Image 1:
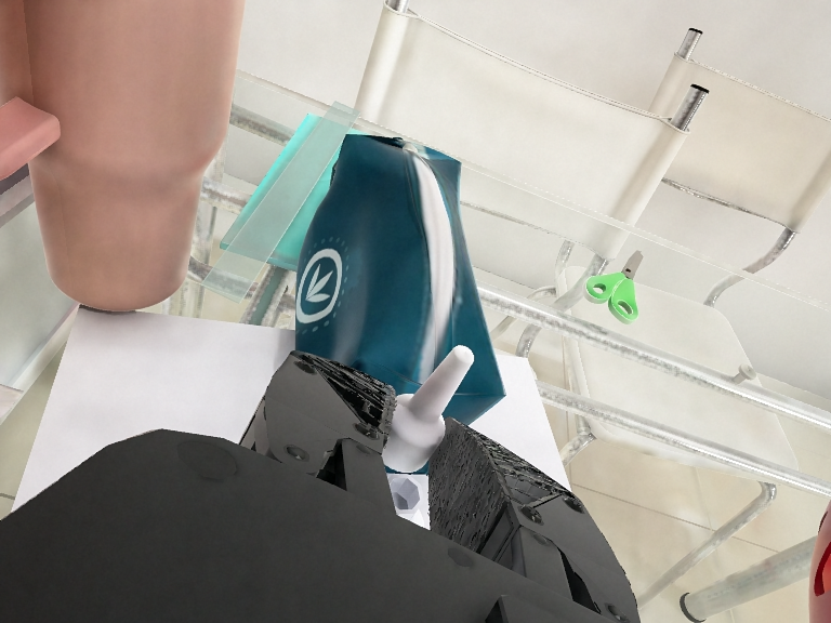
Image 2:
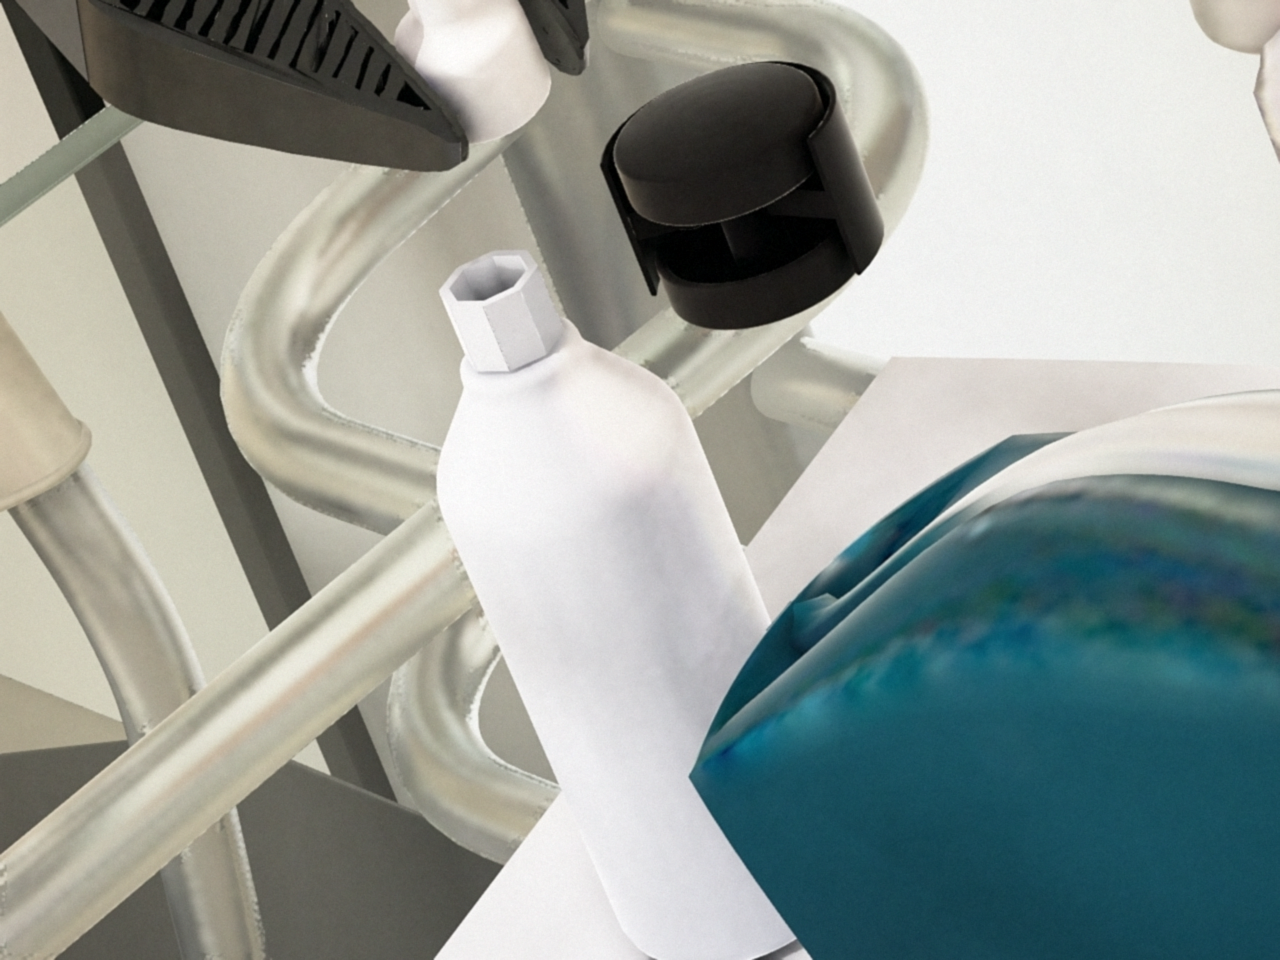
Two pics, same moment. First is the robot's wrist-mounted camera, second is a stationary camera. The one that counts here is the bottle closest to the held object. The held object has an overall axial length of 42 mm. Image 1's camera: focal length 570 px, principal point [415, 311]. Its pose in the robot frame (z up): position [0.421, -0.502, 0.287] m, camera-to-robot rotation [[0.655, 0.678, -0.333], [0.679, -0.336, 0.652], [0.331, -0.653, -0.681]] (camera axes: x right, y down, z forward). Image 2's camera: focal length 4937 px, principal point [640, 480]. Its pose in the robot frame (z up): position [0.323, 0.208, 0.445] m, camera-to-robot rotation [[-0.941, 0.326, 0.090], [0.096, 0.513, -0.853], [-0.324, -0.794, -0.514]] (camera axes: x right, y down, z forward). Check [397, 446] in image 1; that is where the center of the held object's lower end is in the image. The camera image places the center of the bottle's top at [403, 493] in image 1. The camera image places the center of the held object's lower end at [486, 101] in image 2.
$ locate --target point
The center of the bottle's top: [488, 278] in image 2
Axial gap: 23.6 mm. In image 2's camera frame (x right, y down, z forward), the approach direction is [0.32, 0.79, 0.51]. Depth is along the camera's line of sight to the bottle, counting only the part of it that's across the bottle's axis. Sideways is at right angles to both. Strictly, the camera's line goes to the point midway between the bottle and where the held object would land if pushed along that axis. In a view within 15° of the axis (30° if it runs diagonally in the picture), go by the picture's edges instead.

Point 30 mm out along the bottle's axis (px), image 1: [435, 449]
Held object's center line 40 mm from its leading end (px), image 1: [461, 357]
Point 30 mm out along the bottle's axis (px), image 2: [414, 100]
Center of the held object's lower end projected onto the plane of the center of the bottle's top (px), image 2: [543, 240]
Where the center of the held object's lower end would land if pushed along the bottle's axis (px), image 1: [375, 481]
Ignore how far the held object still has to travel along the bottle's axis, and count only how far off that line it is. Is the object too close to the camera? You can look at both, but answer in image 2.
No.
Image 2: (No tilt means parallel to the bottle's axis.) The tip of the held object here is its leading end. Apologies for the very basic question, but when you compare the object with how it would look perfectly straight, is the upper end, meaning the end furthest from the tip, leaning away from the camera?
No
